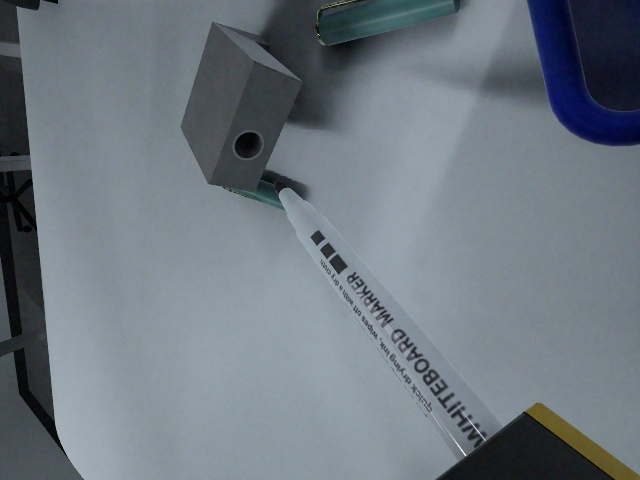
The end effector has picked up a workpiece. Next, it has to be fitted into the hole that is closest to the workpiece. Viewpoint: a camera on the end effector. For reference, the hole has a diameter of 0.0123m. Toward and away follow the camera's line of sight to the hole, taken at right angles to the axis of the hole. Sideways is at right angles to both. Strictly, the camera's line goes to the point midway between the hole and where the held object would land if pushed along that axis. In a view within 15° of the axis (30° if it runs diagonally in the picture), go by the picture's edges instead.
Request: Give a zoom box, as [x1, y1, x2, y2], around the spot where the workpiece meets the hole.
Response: [200, 120, 380, 300]
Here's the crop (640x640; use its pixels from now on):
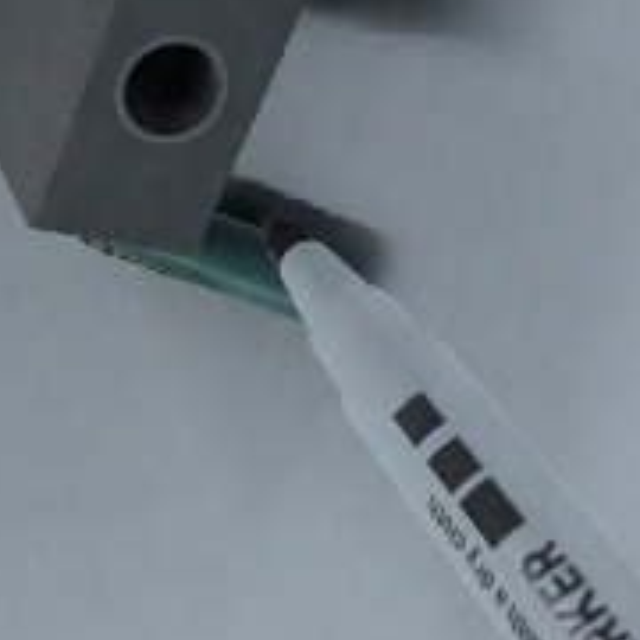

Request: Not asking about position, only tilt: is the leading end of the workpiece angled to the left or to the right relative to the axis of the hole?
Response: left

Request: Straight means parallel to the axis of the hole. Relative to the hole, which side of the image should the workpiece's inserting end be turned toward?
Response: Right

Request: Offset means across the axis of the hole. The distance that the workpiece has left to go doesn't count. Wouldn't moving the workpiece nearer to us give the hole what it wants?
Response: Yes

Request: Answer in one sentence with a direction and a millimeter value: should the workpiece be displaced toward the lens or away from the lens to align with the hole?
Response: It should be displaced 1.7 mm toward the lens.

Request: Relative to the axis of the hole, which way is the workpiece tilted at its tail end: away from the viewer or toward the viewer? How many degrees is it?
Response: away, 0.8°
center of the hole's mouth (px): [172, 90]
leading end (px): [270, 220]
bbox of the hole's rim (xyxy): [123, 43, 220, 136]
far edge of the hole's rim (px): [197, 125]
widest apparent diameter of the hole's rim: 101 px
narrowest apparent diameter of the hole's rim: 88 px
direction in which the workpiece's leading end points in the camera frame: [-0.48, -0.61, 0.63]

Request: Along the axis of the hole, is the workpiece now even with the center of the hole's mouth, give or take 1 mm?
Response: no
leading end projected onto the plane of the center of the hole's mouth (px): [183, 97]
